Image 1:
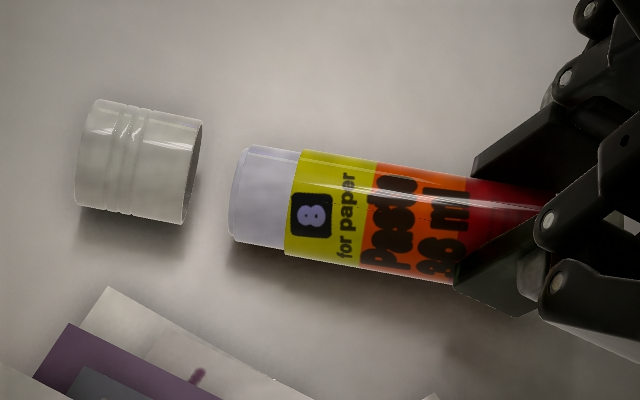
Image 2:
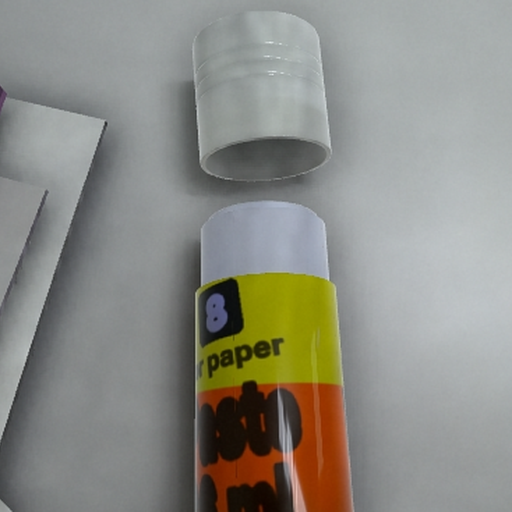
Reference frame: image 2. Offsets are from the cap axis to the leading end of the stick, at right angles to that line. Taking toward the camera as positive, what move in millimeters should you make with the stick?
2.0 mm
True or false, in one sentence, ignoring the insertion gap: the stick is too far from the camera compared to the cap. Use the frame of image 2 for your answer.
True, it is too far from the camera.
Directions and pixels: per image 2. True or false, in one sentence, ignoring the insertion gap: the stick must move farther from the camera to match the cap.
False, it must not move farther from the camera.
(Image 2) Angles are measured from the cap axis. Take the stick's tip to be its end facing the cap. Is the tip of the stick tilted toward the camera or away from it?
away
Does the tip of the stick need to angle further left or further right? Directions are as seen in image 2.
Further left
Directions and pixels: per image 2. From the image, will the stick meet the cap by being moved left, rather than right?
No
